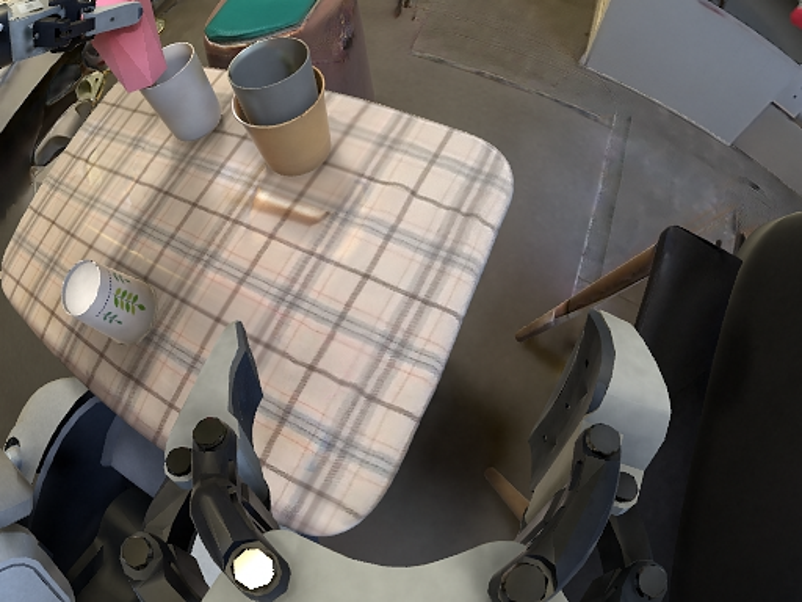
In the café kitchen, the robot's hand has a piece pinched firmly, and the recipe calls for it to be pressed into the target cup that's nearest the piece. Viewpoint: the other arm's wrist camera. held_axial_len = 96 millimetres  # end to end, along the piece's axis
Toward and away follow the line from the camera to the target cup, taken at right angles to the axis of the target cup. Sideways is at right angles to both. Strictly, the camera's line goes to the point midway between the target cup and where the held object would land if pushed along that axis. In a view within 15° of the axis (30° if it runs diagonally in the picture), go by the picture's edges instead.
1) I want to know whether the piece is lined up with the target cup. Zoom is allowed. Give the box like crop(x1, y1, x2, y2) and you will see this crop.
crop(10, 0, 190, 180)
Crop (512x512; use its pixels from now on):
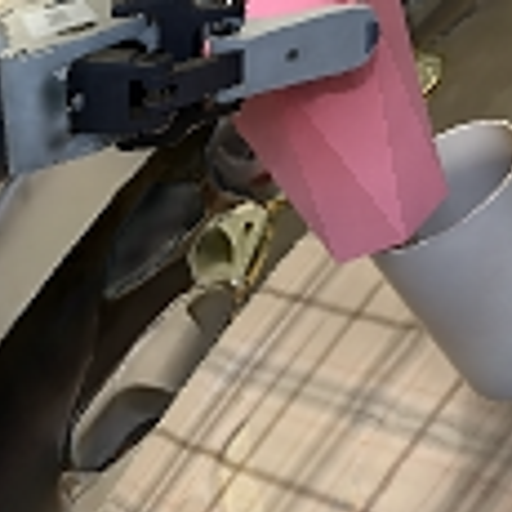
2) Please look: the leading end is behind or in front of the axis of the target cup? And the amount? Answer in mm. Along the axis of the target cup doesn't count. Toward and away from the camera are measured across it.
Can't tell exactly from this view: probably between 9 mm in front and 7 mm behind. I'd look again from closer, or from another side.
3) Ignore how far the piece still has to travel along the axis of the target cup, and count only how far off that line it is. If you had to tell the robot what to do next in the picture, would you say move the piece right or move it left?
I'd say move it right.
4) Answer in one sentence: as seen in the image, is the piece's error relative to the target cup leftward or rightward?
Its error is leftward.
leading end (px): [381, 215]
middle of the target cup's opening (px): [437, 184]
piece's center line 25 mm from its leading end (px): [359, 164]
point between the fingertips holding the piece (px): [356, 3]
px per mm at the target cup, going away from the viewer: 1.2
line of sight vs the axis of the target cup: 60 deg
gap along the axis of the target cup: 5 mm
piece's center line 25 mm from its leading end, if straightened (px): [351, 169]
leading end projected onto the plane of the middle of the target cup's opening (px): [387, 223]
